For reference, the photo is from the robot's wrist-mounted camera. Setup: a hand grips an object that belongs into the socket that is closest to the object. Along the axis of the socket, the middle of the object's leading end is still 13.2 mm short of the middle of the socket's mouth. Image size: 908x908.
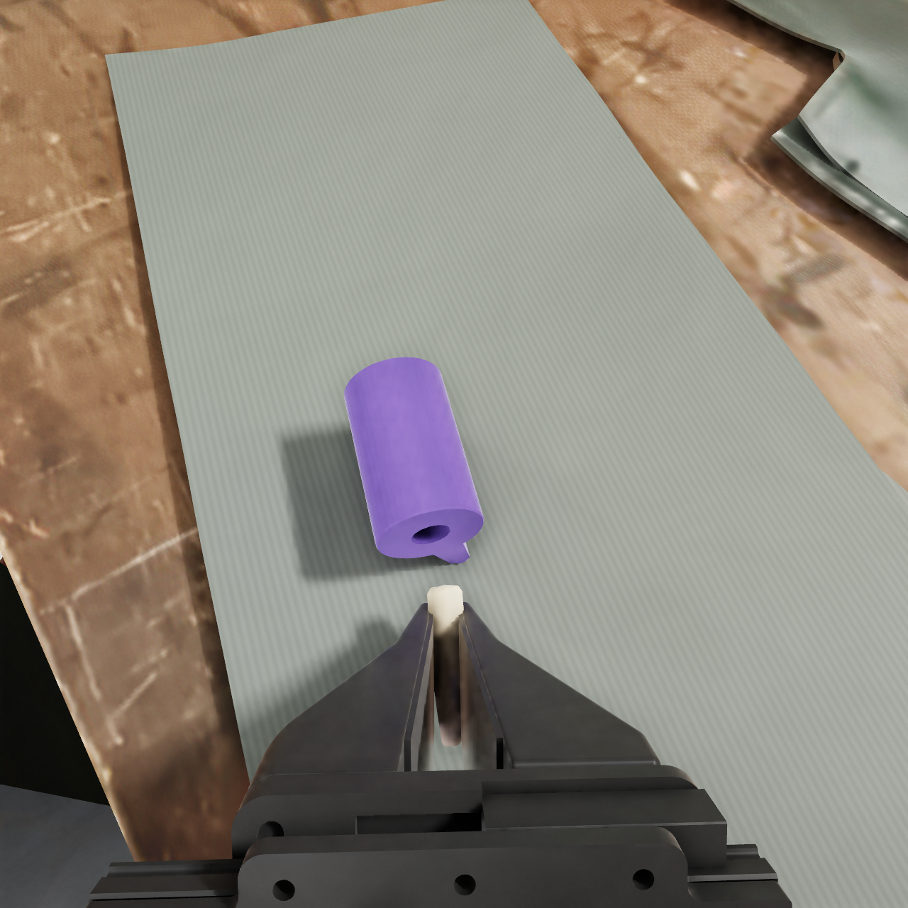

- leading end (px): (444, 585)
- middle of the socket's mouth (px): (430, 534)
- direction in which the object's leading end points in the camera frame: [-0.07, -0.97, 0.22]
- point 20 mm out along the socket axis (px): (450, 613)
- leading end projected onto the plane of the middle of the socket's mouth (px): (431, 534)
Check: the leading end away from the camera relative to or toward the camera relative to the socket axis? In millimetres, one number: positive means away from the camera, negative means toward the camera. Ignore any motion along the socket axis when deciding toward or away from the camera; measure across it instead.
-0.5
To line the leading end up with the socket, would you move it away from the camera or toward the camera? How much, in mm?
away, 0.5 mm
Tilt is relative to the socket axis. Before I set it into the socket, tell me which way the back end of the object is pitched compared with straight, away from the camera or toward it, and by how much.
Away from the camera by 16.2°
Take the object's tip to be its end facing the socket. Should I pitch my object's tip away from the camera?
Yes.
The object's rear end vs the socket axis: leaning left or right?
left
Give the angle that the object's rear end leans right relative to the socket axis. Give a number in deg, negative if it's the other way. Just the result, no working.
-10.6
